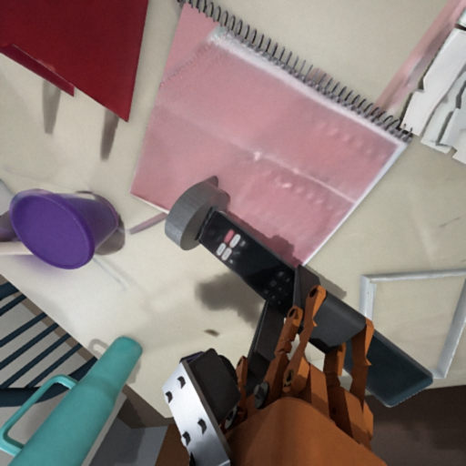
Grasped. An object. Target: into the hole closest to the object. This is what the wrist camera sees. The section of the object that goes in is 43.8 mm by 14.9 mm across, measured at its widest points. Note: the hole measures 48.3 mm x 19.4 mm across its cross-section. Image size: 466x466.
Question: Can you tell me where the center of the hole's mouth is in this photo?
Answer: [206, 223]
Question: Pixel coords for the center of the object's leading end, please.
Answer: [208, 225]
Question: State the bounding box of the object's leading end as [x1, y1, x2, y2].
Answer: [198, 210, 218, 239]
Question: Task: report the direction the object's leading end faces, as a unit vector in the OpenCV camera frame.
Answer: [-0.75, -0.60, 0.27]
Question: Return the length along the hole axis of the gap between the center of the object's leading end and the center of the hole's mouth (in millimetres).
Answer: 3.9
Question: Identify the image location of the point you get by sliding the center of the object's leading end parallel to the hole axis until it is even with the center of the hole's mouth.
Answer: [206, 223]
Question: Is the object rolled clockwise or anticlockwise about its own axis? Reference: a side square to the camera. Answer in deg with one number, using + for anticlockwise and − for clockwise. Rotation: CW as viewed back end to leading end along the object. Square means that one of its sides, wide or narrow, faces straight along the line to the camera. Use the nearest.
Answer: 25
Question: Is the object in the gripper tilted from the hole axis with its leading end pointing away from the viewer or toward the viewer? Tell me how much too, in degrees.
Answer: 3° away
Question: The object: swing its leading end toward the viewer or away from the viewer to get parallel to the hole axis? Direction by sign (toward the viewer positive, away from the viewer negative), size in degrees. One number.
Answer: 3
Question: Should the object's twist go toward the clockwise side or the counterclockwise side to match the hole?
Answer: counterclockwise
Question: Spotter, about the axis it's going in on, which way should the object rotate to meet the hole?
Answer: Counterclockwise
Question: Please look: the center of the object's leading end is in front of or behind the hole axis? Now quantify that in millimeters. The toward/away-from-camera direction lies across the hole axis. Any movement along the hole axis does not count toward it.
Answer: Can't tell exactly from this view: somewhere between 3.0 mm in front and 11.0 mm behind. A closer look or another angle would help.
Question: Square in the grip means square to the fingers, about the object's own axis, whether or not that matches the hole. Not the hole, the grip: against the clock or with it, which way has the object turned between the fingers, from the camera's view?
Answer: with
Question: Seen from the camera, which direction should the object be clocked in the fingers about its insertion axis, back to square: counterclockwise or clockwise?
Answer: counterclockwise
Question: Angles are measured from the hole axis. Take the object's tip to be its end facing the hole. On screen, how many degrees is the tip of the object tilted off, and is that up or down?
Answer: 2°, up
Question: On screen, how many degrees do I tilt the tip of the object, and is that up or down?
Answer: 2°, down
